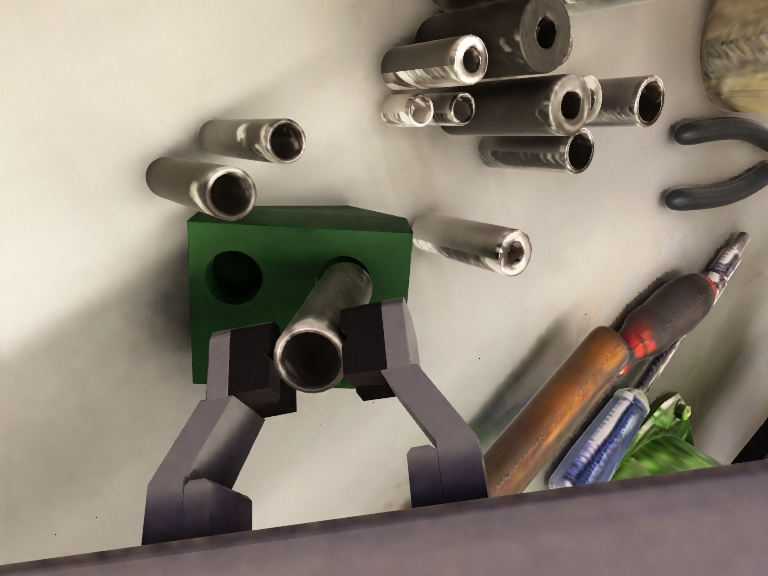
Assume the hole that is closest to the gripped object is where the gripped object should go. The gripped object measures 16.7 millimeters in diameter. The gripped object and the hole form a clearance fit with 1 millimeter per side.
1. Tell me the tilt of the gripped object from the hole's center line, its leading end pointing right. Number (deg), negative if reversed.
8
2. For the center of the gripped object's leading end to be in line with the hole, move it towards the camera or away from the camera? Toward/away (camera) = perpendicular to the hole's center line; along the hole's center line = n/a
away
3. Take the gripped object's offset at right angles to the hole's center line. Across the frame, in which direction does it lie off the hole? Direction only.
right
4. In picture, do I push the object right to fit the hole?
No
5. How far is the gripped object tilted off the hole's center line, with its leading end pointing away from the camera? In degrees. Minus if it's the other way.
3
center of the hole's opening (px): [343, 282]
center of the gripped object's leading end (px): [346, 286]
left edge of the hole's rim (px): [314, 282]
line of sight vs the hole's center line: 17 degrees
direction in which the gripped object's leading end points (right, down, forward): [0.07, -0.26, 0.96]
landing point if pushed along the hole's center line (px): [346, 277]
